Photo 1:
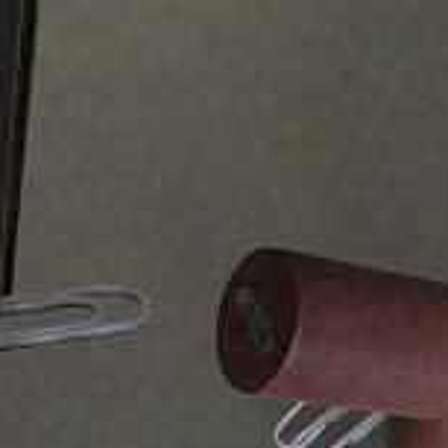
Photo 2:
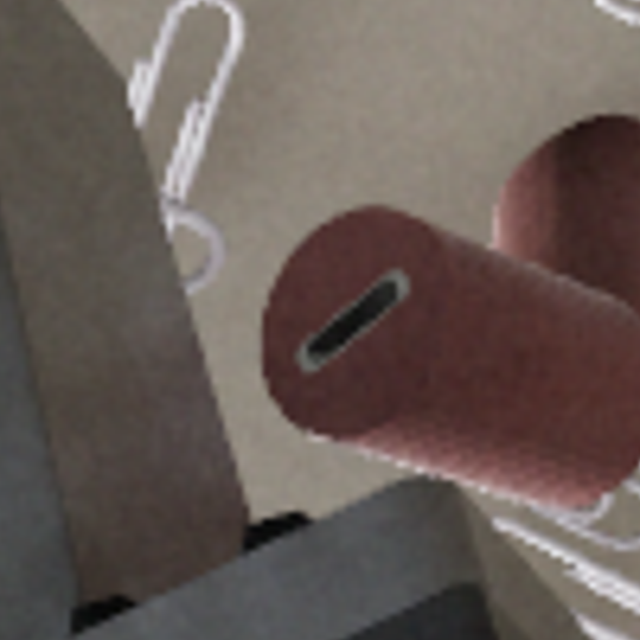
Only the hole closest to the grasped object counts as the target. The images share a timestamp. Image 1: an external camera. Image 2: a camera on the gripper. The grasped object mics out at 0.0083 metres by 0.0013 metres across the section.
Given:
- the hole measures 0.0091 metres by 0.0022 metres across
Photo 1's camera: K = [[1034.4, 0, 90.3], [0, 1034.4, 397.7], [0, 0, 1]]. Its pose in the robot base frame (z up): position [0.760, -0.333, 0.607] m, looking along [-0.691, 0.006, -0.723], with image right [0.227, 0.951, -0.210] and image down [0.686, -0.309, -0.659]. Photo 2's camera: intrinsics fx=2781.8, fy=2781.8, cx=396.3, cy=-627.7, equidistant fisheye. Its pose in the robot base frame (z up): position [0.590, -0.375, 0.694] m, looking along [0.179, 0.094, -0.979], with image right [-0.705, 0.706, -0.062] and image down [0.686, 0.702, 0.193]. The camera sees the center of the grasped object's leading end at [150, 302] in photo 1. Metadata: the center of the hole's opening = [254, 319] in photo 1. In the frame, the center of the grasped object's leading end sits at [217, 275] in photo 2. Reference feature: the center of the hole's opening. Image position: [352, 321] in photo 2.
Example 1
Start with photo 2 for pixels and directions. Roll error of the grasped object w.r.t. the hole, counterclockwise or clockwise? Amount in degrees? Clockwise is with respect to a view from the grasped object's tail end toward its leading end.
Counterclockwise, 2°
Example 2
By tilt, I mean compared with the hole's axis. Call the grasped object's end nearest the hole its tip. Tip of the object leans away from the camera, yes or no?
No
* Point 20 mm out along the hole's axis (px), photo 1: [103, 293]
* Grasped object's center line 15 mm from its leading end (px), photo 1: [23, 321]
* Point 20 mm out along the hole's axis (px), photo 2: [163, 250]
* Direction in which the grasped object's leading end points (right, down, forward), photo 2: [0.77, 0.51, 0.38]
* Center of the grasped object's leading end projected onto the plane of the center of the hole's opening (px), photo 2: [349, 325]
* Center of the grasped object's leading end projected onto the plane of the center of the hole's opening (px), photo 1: [256, 320]
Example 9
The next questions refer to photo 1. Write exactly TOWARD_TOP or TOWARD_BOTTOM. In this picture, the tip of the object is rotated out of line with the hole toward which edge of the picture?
TOWARD_TOP
